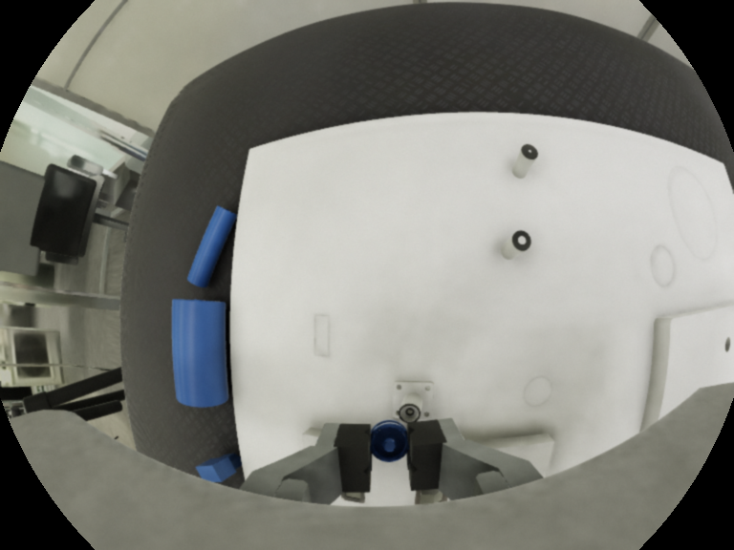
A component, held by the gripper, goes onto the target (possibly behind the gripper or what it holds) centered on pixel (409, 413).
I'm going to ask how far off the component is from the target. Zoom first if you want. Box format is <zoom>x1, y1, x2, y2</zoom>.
<zoom>310, 370, 450, 510</zoom>
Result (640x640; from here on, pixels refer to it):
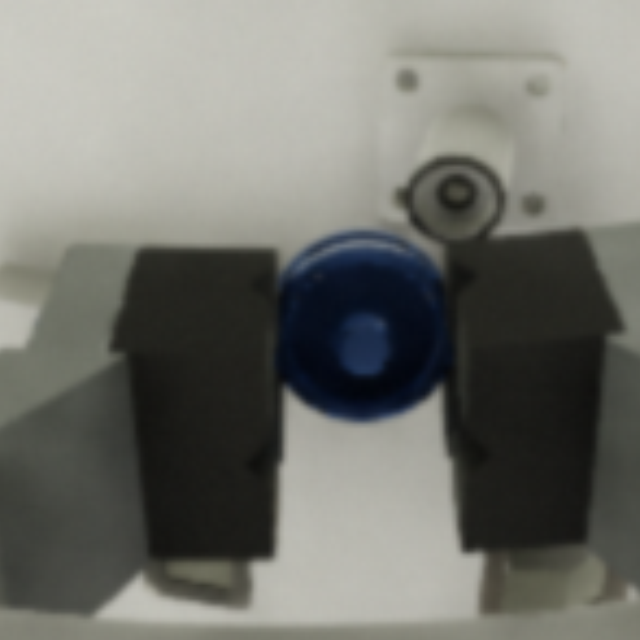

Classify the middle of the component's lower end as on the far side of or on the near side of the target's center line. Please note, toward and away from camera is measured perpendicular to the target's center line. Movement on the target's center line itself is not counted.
Far side

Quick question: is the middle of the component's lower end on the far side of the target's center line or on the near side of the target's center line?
Far side

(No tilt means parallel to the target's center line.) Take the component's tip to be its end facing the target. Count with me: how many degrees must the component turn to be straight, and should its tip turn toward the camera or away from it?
23 degrees, toward the camera.

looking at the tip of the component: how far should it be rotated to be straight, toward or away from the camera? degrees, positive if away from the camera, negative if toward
-23°

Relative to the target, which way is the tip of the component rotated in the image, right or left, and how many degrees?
Left, 4 degrees

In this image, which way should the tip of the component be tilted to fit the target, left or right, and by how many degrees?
Right, 4 degrees

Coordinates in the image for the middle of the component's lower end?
(360, 311)

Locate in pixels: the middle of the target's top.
(454, 202)

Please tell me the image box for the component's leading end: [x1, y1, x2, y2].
[272, 228, 449, 393]

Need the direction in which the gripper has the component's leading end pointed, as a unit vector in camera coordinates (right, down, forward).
[0.06, 0.47, 0.88]

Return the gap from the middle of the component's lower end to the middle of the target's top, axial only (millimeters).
4.6 mm

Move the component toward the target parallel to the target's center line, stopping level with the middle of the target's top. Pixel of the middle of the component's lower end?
(370, 288)

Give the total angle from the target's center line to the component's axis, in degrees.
23°
